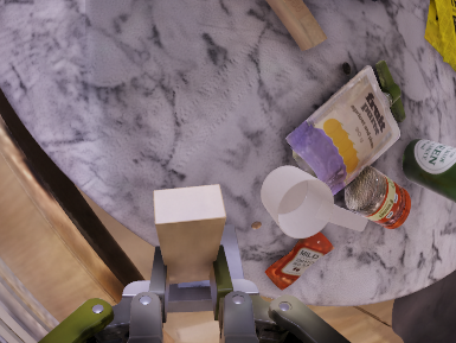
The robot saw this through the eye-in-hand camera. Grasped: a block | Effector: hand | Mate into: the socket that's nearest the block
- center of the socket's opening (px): (197, 276)
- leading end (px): (188, 270)
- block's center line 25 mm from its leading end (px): (188, 255)
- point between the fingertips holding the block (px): (189, 259)
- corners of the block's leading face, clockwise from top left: (166, 261), (208, 257), (211, 279), (168, 284)
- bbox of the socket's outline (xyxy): [177, 264, 219, 287]
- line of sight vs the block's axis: 19°
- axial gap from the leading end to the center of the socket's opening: 10 mm
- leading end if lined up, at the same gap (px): (197, 268)
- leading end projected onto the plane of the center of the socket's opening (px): (189, 278)
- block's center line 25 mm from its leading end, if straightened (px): (188, 246)
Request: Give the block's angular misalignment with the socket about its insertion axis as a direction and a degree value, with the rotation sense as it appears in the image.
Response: anticlockwise 4 deg
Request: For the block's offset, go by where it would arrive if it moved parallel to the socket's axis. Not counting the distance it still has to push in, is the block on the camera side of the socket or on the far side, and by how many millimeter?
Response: On the camera side, 2 mm.
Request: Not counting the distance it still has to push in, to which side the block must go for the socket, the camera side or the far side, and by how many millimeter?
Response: To the far side, 2 mm.
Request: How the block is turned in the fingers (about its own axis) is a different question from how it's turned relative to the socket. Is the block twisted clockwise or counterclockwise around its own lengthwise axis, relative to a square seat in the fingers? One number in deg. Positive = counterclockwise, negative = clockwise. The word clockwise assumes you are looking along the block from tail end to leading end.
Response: 5
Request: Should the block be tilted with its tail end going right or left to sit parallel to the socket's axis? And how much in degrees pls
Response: 1° left
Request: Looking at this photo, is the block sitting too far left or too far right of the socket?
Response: It's sitting too far left.
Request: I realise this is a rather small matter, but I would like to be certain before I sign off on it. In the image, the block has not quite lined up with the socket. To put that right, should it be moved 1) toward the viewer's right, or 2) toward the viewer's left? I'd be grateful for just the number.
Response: 1
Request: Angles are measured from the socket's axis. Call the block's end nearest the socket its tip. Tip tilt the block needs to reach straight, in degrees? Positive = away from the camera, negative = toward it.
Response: -12°
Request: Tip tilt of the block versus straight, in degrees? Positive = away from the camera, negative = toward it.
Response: +12°
